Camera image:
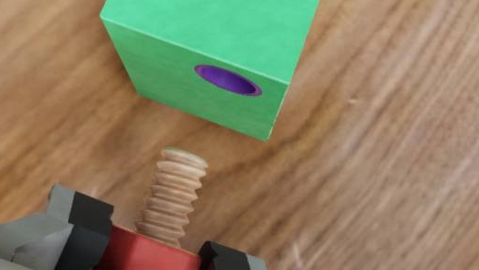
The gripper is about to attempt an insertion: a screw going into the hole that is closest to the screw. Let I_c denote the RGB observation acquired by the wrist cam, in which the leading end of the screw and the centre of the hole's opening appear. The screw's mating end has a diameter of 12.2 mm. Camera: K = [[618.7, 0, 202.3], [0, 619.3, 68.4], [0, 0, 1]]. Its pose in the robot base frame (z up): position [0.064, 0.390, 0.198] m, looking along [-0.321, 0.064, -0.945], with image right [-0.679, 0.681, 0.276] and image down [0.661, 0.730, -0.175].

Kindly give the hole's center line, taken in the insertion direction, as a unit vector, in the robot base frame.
[-0.92, -0.39, 0.00]
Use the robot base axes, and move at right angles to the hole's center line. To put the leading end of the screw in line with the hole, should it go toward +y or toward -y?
+y
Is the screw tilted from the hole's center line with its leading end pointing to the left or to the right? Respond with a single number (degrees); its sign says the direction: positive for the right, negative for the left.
-1
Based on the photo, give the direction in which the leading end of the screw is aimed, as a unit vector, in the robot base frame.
[-0.91, -0.42, 0.01]
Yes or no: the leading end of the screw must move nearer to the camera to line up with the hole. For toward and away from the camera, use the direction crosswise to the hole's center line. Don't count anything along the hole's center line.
yes
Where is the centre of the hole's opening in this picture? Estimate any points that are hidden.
x=228, y=80
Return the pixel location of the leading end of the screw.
x=186, y=154
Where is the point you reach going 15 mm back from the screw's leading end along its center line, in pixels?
x=165, y=213
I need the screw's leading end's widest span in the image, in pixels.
50
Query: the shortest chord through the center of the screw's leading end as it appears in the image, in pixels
6
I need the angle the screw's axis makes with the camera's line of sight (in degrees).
83
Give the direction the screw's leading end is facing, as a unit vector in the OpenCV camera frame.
[0.34, -0.91, 0.25]
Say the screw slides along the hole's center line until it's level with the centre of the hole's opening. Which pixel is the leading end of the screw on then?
x=215, y=79
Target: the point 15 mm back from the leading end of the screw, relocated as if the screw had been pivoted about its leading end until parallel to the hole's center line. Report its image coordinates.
x=163, y=212
